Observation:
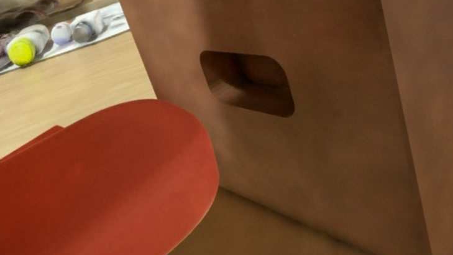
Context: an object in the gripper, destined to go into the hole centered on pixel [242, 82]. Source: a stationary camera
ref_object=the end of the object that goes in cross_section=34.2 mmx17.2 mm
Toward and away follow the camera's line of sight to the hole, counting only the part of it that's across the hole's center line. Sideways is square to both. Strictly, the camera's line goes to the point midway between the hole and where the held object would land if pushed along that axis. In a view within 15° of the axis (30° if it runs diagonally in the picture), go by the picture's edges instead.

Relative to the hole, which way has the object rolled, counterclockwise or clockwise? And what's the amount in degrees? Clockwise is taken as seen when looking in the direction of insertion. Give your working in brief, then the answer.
Across its leading end, its midline runs from (183, 104) to (197, 158)
Matched to the hole, that would run from (179, 103) to (201, 160)
So it's rolled about 11° clockwise
Answer: 11° clockwise
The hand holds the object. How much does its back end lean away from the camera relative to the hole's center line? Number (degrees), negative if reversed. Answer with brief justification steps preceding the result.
Leading end at (190, 132)
30 mm back along its center line: (73, 212)
If it were straight, that would be at (73, 211)
The difference has a component of 0.4 px farther from the camera
At about 0.9 px/mm, that's 0.4 / 0.9 = 0.4 mm
Its back end leans asin(0.4 / 30) = 1° that way, so its leading end points closer to the camera
Answer: 1
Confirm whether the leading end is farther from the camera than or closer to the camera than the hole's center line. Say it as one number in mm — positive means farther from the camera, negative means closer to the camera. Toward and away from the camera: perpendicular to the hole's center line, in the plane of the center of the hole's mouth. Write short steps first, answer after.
Leading end at (190, 132), hole at (242, 82)
Gap along the axis ≈ 30.0 mm
Pushed straight in, it lands at (282, 70)
Its miss has a component of 39.3 px closer to the camera
Scale that way ≈ 2.28 px/mm
Offset = 39.3 / 2.28 = 17.2 mm
Answer: -17.2
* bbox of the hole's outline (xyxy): [199, 50, 294, 116]
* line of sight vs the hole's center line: 56°
